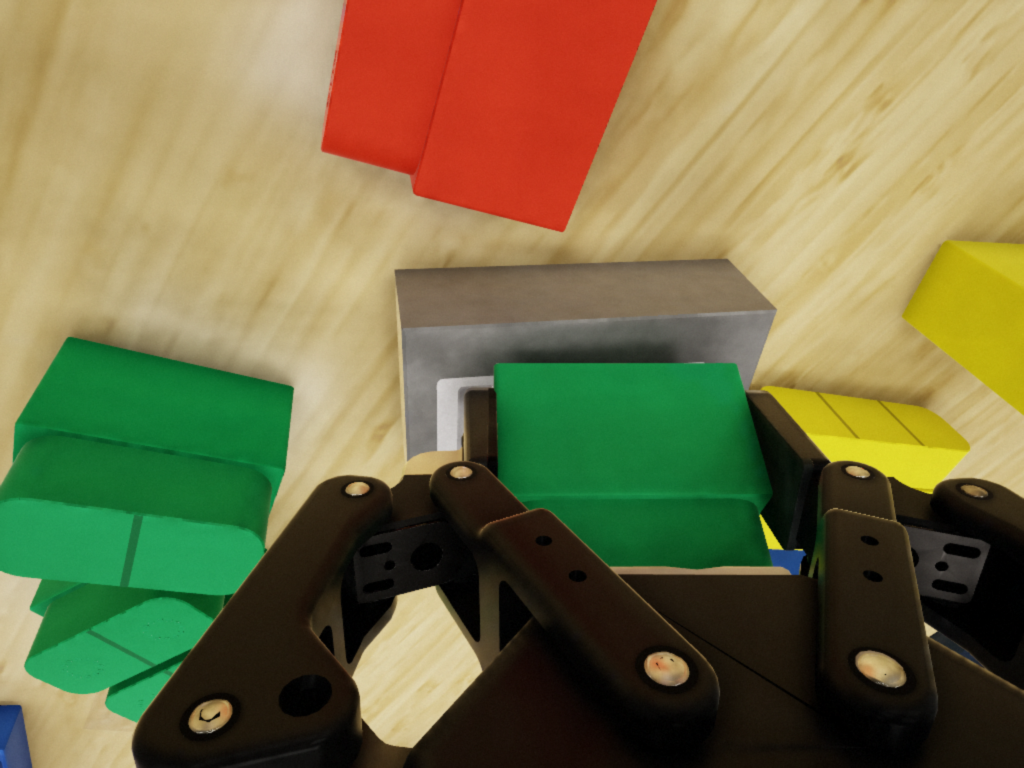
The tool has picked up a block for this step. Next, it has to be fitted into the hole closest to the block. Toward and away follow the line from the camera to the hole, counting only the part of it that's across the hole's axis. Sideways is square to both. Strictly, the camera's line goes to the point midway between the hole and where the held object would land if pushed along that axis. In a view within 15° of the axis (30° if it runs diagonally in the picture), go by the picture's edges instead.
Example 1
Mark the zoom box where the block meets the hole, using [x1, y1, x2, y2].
[300, 200, 810, 710]
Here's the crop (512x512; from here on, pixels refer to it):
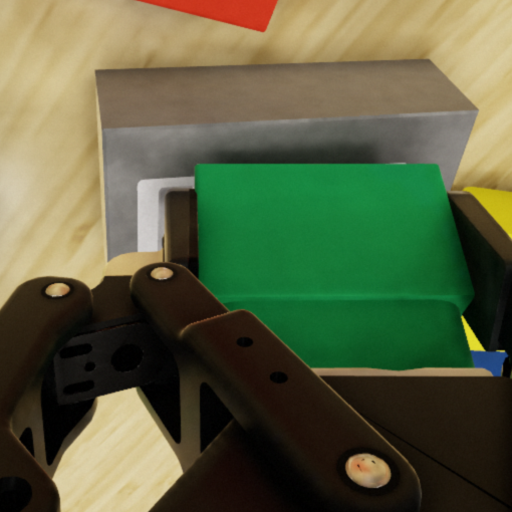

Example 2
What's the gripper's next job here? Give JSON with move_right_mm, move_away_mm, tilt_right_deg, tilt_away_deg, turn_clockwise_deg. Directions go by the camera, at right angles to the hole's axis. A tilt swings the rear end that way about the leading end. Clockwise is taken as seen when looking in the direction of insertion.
{"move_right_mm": -13.6, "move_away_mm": 15.0, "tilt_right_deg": 14, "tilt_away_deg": -11, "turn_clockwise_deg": 4}

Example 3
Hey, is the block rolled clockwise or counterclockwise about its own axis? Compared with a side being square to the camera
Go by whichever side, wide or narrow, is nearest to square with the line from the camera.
Clockwise

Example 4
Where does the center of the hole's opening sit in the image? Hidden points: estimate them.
(269, 227)

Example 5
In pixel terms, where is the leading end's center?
(309, 199)

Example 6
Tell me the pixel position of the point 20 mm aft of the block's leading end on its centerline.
(318, 262)

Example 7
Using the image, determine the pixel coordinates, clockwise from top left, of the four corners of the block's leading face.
(194, 163), (440, 163), (407, 230), (193, 231)

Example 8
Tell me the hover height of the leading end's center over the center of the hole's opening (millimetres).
11

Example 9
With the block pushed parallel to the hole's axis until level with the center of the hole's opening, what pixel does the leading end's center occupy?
(297, 175)
